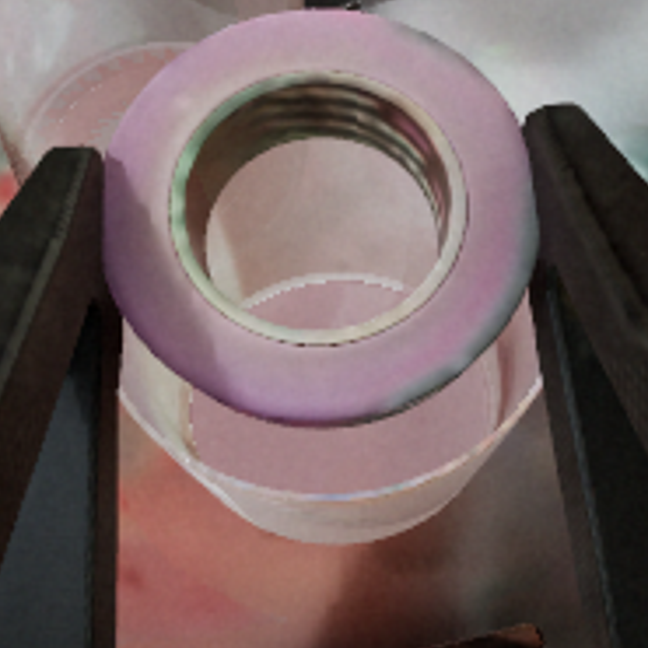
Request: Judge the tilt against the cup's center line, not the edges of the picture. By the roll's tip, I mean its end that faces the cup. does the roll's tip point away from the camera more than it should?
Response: yes

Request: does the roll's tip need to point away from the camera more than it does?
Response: no

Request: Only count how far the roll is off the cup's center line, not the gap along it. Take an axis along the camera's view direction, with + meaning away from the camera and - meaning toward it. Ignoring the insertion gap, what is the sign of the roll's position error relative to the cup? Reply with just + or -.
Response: +
